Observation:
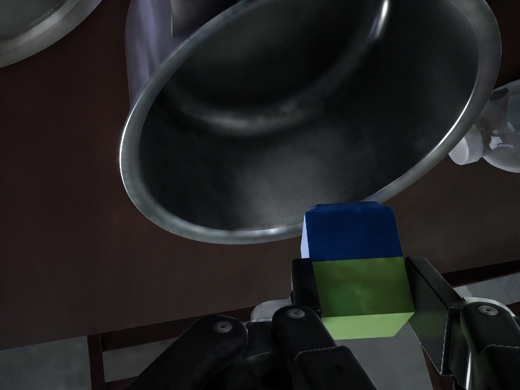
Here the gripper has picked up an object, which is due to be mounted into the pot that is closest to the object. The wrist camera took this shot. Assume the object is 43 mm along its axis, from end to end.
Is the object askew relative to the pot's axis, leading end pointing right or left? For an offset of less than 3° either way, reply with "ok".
right
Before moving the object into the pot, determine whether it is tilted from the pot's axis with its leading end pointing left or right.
right
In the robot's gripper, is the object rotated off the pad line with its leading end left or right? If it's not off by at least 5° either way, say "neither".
neither
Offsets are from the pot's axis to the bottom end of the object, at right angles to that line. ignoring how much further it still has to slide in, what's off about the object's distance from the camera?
it's too far
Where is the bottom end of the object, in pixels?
(341, 218)
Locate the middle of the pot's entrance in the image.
(313, 142)
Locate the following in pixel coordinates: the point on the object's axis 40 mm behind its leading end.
(357, 319)
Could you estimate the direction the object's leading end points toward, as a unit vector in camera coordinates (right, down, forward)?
[-0.05, -0.86, 0.50]
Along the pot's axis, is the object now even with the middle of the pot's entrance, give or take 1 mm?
no
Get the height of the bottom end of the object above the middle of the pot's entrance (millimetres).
31.0 mm
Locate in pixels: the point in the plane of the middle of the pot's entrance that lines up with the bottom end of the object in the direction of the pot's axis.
(315, 157)
